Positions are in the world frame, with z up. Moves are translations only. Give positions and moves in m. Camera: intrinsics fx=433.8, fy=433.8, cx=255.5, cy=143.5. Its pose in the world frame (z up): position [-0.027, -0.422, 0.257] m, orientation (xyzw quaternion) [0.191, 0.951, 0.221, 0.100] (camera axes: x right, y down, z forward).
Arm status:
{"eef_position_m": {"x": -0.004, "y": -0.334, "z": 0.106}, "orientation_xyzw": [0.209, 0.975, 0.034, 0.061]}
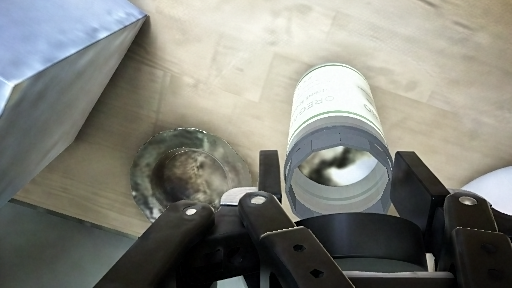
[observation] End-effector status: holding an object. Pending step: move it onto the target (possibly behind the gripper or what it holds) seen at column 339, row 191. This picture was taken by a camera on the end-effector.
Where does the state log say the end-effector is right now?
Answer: {"x": -0.004, "y": -0.334, "z": 0.106}
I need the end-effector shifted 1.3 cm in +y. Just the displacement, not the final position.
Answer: {"x": 0.000, "y": 0.013, "z": 0.000}
